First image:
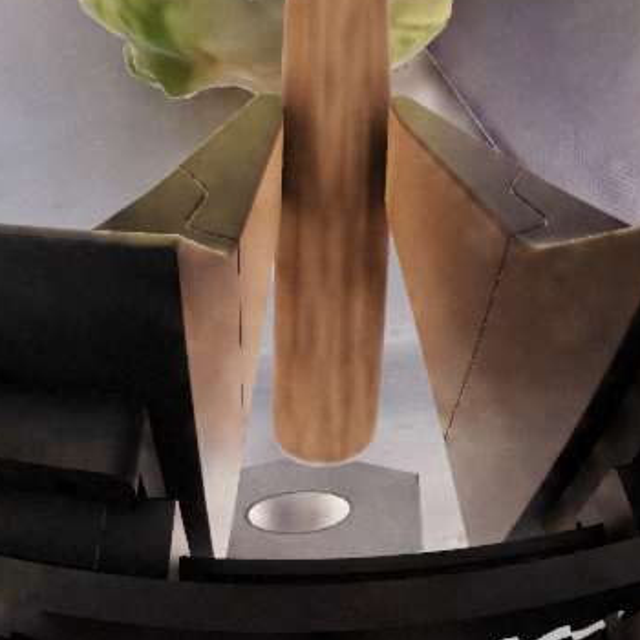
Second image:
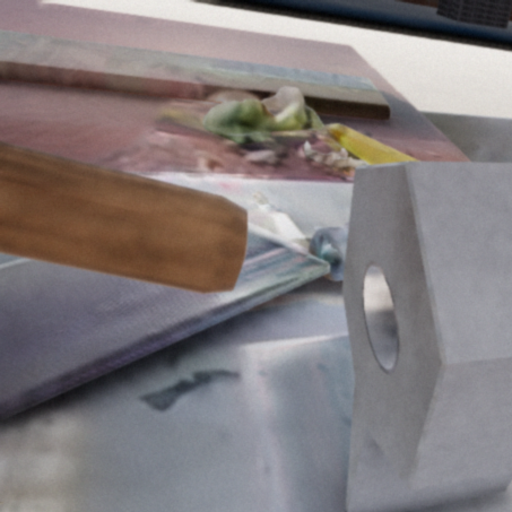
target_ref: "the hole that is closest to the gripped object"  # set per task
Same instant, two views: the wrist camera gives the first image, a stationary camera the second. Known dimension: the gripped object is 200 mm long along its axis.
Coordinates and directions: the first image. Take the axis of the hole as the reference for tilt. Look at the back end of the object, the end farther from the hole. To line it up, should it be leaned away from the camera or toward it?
Away
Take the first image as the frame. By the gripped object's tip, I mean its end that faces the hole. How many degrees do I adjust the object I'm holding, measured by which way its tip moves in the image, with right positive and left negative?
4.9°
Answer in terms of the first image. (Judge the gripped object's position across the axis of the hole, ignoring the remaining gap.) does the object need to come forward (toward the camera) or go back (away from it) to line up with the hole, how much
back, 11.7 mm
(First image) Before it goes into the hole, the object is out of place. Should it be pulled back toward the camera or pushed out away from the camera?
Pushed out
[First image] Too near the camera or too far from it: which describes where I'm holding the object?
Too near the camera.
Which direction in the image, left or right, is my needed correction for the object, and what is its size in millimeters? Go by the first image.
Left, 6.7 mm
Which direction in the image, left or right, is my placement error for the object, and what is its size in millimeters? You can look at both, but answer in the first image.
Right, 6.7 mm
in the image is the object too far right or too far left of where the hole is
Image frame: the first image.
too far right
